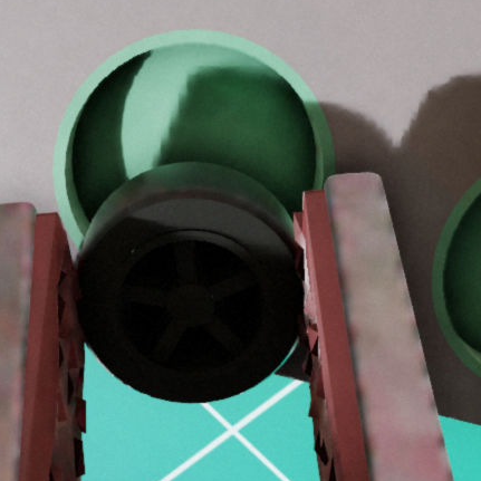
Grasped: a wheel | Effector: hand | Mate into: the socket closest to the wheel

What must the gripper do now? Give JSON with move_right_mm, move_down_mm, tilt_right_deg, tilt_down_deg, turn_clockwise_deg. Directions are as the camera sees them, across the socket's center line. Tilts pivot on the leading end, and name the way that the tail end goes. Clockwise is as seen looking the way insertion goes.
{"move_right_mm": 0.2, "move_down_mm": -9.4, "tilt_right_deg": 0, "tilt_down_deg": -7, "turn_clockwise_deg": 0}
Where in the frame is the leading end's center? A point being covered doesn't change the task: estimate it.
(191, 264)
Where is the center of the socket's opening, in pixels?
(193, 175)
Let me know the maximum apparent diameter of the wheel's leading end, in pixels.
219 px
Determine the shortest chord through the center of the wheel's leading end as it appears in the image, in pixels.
201 px
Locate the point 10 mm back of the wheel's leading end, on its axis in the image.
(191, 301)
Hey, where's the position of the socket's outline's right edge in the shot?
(323, 175)
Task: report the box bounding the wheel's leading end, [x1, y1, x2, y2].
[82, 158, 301, 360]
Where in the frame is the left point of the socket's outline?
(64, 174)
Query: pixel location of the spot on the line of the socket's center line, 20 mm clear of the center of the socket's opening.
(193, 216)
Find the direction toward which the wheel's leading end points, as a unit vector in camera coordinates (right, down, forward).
[0.02, -0.42, 0.91]
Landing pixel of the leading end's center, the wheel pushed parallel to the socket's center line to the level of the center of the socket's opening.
(192, 256)
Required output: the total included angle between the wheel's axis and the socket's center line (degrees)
7°
